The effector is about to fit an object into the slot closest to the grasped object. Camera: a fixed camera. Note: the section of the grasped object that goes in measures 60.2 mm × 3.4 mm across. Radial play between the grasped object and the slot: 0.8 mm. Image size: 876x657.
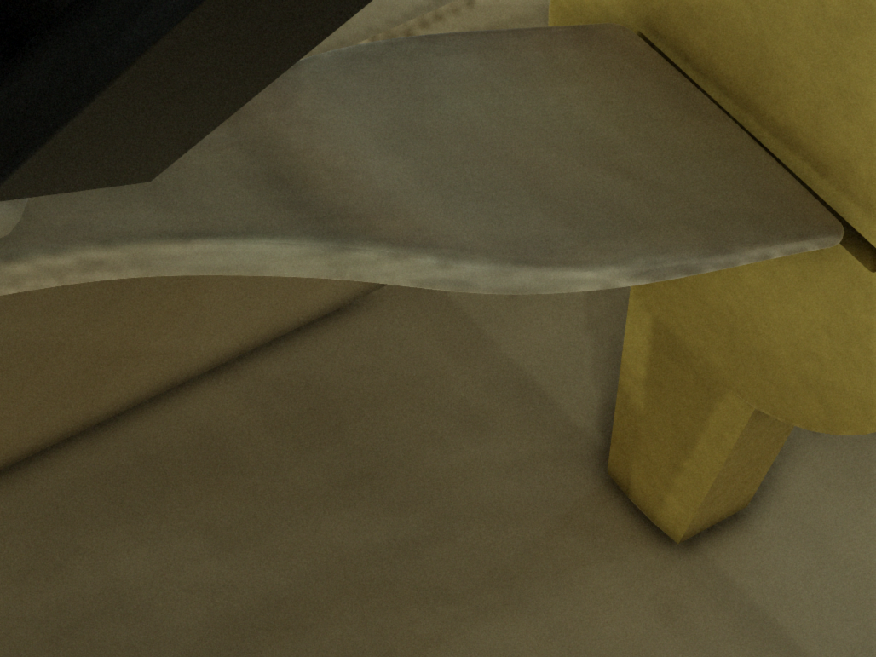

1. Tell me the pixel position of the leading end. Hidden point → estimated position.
(735, 129)
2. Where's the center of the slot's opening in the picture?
(752, 148)
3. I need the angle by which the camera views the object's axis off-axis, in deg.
44
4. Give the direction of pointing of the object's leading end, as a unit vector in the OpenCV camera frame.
[0.76, -0.14, 0.64]
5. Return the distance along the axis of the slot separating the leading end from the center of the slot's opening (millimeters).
6.3
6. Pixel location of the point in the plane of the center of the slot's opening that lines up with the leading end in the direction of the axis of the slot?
(764, 115)
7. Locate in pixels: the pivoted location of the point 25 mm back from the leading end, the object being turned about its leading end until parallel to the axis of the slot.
(621, 183)
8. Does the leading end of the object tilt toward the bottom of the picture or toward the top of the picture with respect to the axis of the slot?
Down
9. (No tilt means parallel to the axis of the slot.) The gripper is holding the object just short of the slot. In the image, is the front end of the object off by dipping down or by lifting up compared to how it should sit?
down
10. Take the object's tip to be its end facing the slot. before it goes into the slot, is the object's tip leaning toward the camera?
no
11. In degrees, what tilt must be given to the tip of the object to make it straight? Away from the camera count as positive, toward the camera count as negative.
-11°
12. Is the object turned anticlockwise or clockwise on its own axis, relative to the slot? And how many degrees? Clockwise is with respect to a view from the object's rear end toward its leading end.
3° anticlockwise
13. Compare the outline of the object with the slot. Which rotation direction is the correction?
Clockwise
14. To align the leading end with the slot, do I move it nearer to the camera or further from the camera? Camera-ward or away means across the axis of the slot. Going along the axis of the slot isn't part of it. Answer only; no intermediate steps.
Further
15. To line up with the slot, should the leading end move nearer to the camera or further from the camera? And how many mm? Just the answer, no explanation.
6.7 mm further
